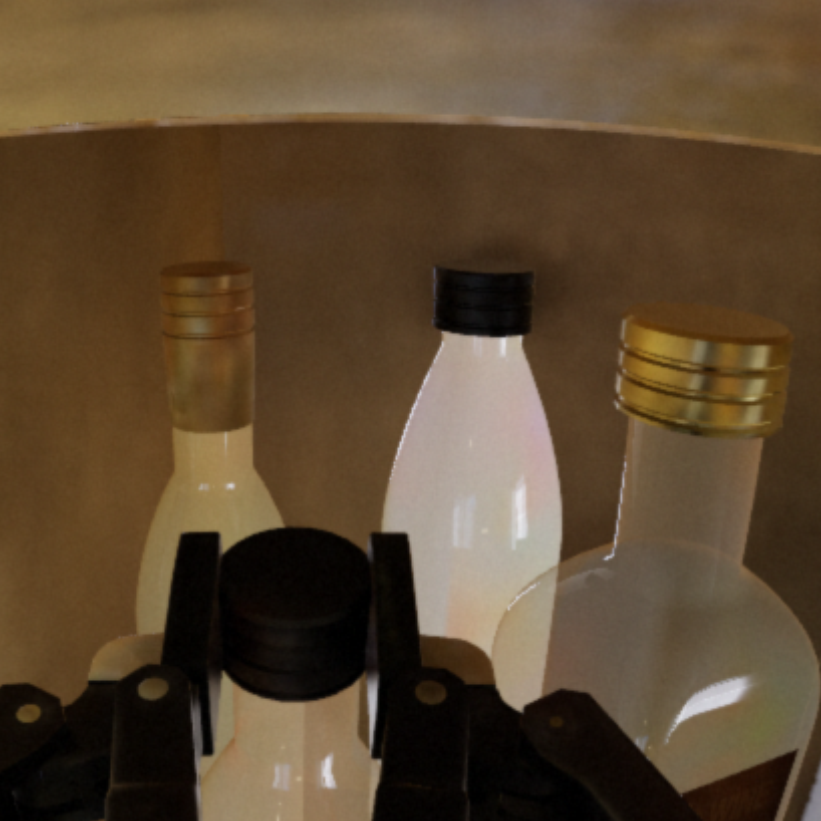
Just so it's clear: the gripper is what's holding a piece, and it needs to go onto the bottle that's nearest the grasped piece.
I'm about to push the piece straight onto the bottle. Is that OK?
No. Tilt the piece's back end 11° further from the camera, pivoting on its leading end. Then slide it straight on.
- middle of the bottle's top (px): (296, 669)
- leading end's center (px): (294, 648)
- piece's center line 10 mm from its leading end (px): (294, 608)
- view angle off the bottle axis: 58°
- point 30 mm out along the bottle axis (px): (295, 528)
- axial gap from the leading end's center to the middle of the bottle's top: 5.0 mm
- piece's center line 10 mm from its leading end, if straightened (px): (294, 602)
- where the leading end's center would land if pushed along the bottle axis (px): (294, 670)
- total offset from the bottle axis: 0.5 mm
